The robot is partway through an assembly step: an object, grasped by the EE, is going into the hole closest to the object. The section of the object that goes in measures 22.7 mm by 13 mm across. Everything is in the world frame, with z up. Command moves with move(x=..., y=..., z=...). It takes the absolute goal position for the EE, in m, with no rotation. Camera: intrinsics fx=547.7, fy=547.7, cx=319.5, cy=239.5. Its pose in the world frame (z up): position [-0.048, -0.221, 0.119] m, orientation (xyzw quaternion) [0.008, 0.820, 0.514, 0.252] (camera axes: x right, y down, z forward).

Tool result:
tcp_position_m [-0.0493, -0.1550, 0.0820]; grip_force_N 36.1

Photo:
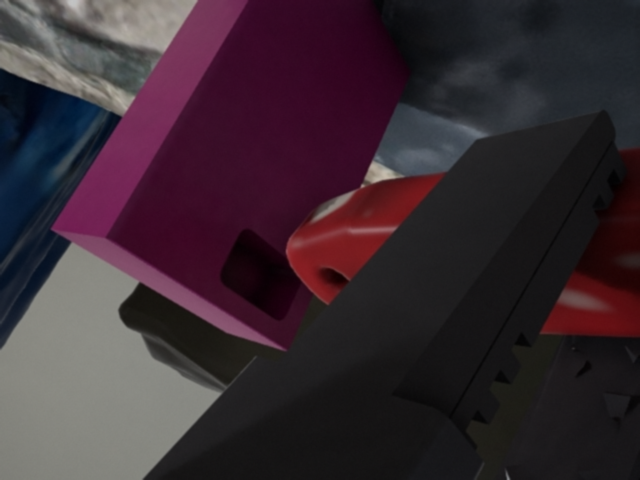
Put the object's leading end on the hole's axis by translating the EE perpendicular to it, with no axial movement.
move(x=-0.0503, y=-0.1521, z=0.0864)
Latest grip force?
36.1 N
